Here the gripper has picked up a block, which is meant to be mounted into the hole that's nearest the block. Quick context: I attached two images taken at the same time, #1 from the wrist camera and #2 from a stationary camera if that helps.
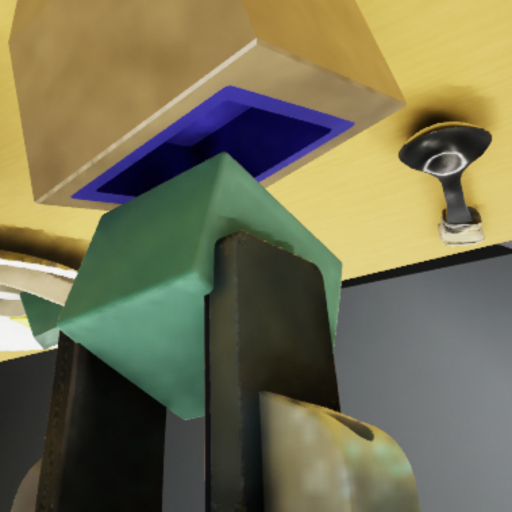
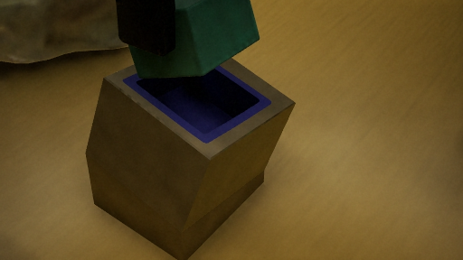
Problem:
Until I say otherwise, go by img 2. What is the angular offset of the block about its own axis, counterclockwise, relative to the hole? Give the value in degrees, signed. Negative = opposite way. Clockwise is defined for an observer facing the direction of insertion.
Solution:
0
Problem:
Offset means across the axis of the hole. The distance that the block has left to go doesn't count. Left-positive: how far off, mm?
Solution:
3.8 mm
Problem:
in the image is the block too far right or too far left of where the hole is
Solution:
too far left
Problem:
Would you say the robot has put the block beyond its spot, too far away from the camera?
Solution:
No
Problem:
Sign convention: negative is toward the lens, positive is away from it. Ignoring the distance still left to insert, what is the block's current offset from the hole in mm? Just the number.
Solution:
-1.9
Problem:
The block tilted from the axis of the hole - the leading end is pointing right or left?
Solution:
Right
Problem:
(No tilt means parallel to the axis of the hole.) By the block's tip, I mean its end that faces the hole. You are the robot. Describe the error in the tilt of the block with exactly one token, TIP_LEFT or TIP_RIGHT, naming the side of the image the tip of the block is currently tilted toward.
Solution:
TIP_RIGHT
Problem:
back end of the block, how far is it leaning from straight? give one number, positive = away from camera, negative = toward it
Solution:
+12°
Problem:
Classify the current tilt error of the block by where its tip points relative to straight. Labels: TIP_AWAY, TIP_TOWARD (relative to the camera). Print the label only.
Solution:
TIP_TOWARD
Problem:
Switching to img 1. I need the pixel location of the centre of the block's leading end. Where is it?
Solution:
(218, 234)
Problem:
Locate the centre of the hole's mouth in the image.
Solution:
(217, 159)
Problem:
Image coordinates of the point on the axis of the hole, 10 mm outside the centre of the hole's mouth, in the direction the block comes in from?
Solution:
(231, 204)
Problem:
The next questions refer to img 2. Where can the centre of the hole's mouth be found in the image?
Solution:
(199, 91)
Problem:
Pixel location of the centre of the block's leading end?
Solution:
(200, 60)
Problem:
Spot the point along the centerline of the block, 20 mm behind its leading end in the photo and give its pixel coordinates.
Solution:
(185, 10)
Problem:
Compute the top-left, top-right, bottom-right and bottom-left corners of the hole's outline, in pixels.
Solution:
(134, 82), (195, 53), (261, 100), (205, 135)
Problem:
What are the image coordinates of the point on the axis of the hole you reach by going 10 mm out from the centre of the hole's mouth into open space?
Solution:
(207, 71)
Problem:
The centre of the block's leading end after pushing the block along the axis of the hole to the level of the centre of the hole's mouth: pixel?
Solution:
(189, 91)
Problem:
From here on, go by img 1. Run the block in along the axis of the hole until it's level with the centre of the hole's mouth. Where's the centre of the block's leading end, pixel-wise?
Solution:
(197, 166)
